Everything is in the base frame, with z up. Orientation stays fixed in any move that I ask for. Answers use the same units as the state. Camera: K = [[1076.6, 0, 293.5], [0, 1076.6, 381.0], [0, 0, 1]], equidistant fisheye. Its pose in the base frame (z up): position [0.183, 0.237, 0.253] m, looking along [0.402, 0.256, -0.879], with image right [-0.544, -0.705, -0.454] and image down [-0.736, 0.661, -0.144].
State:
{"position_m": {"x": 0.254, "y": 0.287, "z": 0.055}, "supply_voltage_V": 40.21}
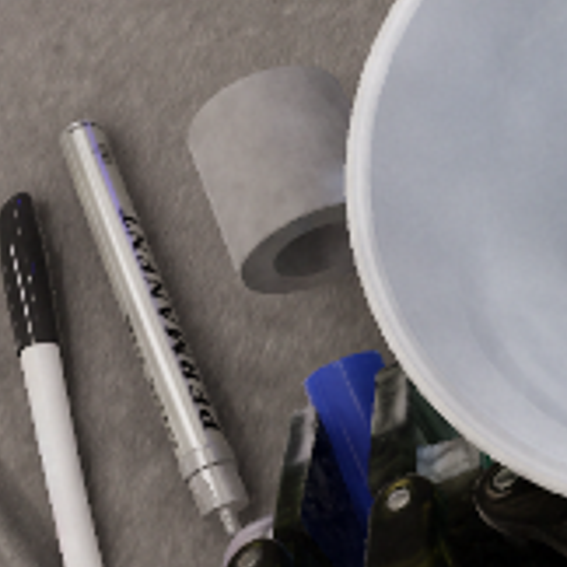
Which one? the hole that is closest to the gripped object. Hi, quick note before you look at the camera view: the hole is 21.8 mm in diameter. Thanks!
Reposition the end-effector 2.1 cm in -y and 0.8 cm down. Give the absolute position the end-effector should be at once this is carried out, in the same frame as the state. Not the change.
{"x": 0.254, "y": 0.266, "z": 0.047}
